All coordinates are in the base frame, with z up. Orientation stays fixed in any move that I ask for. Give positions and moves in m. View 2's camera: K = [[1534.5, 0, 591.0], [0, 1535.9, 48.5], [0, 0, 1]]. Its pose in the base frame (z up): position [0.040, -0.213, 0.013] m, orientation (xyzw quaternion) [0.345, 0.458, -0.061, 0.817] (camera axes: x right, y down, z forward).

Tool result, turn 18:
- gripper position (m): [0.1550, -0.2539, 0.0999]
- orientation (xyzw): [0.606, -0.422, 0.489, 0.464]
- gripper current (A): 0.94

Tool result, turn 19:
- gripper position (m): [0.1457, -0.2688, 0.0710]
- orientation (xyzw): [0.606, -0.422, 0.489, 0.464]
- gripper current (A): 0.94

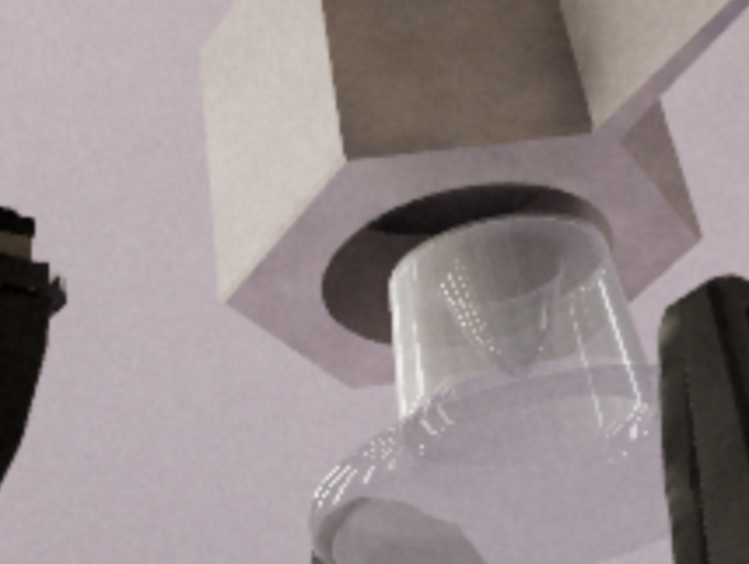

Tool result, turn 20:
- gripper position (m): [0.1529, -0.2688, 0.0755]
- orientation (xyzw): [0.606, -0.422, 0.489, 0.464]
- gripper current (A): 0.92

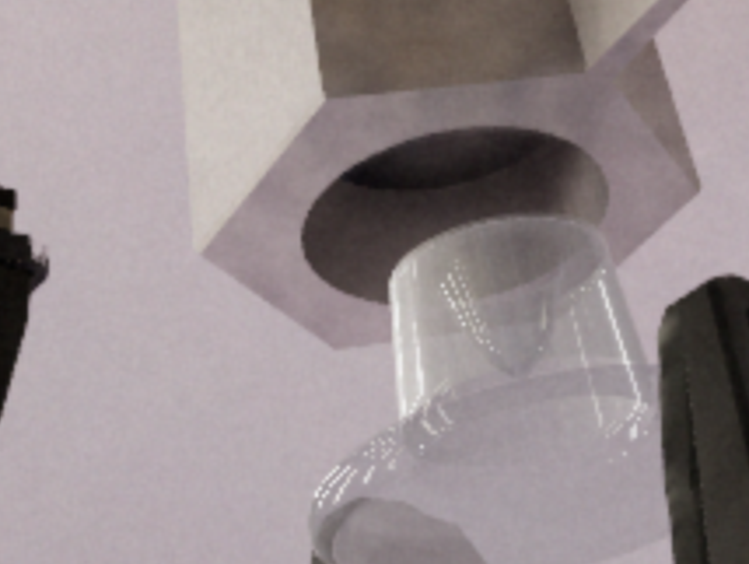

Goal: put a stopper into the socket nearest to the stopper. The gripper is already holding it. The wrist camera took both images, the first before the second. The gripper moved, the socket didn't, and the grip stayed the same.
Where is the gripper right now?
[0.1529, -0.2688, 0.0755]
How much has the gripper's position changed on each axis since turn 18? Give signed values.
[-0.0021, -0.0149, -0.0244]
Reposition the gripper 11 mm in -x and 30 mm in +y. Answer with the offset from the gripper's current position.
[-0.0110, 0.0300, 0.0000]
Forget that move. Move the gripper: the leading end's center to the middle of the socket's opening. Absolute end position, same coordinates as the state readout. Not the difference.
[0.1479, -0.2719, 0.0756]
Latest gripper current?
0.92 A
